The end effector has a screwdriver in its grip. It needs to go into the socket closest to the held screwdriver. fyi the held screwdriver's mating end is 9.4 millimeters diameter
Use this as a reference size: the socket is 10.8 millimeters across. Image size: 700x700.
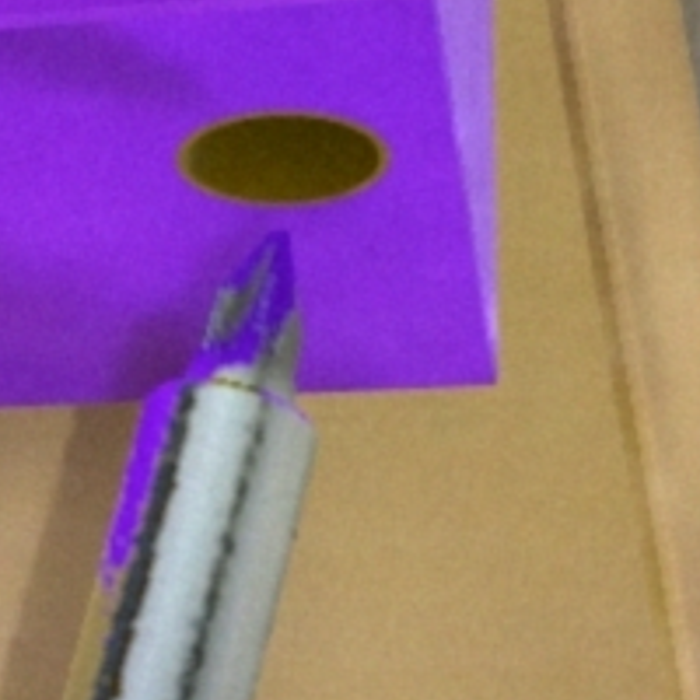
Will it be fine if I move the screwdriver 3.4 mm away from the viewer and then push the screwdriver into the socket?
No. Tilt the screwdriver's rear end 12° to the right and 4° away from the viewer, pivoting on its leading end. Then make that move, and slide it straight in.
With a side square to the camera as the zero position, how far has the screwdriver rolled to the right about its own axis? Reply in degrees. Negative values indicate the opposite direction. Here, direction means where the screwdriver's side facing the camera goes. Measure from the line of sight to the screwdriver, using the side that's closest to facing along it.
-15
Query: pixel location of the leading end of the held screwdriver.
(281, 234)
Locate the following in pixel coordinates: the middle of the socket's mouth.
(282, 160)
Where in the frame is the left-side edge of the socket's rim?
(186, 160)
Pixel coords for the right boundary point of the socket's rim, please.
(379, 159)
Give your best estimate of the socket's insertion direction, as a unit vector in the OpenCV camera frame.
[0.05, -0.96, 0.29]
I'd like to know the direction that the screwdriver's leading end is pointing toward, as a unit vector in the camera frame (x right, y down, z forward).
[0.26, -0.91, 0.33]
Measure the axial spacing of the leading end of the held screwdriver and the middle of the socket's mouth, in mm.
6.1 mm
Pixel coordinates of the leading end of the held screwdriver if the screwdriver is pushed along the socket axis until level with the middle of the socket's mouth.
(283, 132)
